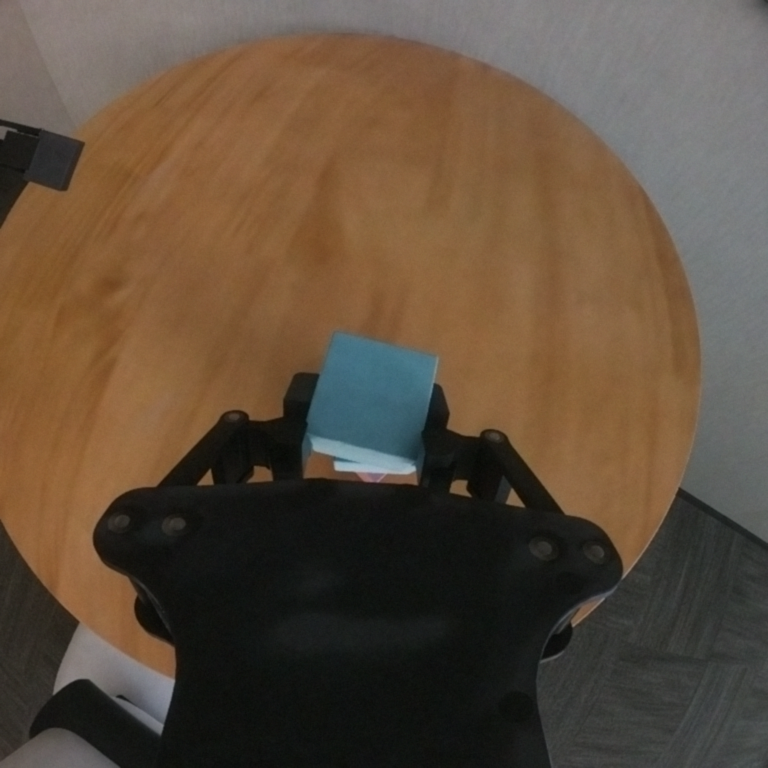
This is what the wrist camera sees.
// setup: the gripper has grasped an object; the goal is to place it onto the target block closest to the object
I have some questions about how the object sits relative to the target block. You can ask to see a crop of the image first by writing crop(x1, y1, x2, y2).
crop(250, 280, 460, 490)
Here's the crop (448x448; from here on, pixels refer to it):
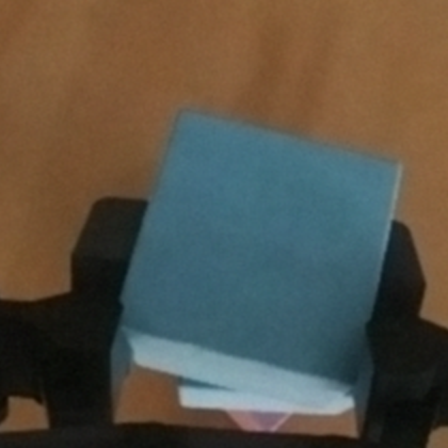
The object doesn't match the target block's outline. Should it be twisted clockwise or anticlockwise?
anticlockwise
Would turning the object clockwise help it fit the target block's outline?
No.
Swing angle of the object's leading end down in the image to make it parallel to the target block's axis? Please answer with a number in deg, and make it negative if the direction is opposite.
0
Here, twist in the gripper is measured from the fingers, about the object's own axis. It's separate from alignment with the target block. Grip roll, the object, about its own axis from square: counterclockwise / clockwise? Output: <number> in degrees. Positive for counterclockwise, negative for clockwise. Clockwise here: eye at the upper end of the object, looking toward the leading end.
-10
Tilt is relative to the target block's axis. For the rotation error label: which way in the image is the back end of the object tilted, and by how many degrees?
Left, 2°
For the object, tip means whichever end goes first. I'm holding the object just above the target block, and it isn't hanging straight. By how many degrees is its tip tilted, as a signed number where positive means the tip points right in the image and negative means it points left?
2°
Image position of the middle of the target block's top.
(279, 300)
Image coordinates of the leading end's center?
(252, 296)
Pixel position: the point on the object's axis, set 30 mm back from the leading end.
(263, 240)
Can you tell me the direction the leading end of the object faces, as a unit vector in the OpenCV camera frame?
[-0.08, 0.31, 0.95]
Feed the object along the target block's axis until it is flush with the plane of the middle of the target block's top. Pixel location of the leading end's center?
(252, 299)
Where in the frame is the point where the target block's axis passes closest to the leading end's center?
(280, 297)
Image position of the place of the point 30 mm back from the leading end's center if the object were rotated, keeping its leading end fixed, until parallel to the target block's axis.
(270, 242)
